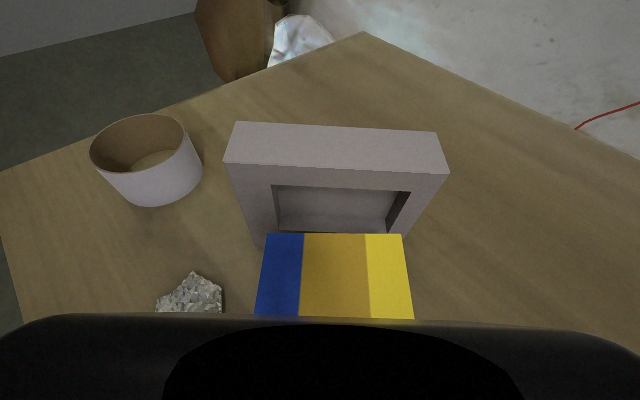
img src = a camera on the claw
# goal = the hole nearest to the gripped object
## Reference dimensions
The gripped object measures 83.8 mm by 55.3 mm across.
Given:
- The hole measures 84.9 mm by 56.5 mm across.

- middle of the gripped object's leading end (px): (333, 250)
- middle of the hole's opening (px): (336, 213)
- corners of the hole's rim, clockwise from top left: (270, 184), (411, 191), (387, 234), (278, 229)
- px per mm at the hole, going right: 1.5
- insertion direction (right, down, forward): [0.03, -0.82, 0.58]
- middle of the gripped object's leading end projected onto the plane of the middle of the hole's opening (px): (333, 228)
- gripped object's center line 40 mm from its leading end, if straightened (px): (333, 310)
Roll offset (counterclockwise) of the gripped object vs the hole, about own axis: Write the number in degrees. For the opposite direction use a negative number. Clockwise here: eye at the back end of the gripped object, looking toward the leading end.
5.8
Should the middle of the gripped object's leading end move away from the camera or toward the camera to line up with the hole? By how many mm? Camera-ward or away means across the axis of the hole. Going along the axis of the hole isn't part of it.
toward, 21.1 mm
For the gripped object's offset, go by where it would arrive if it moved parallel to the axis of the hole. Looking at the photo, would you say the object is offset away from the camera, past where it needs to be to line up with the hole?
Yes
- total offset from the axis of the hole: 21.3 mm
